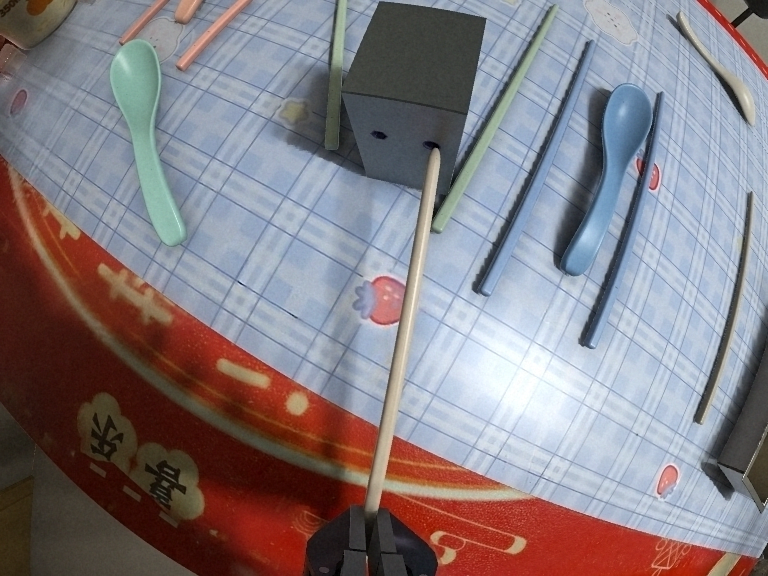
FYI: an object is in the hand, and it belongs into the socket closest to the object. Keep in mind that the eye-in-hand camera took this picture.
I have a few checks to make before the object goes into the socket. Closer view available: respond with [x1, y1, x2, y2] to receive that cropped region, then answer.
[400, 130, 500, 230]
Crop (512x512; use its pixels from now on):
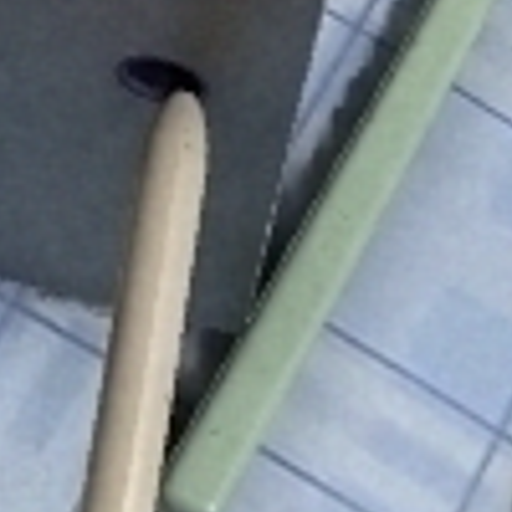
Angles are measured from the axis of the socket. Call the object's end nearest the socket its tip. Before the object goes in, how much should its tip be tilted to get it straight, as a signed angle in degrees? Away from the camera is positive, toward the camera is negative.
+7°
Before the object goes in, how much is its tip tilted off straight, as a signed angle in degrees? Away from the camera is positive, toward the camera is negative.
-7°
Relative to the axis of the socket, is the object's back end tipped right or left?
right
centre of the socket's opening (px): (163,81)
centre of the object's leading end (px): (183,91)
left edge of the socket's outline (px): (122,71)
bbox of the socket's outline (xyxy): [123, 59, 203, 102]
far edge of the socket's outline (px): (158,99)
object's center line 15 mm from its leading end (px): (155,271)
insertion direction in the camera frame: [0.26, -0.96, 0.08]
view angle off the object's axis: 69°
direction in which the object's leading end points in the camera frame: [0.17, -0.98, -0.04]
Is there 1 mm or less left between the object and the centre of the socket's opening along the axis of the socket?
yes
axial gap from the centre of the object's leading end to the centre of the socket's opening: 0.3 mm
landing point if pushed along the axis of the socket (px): (184,88)
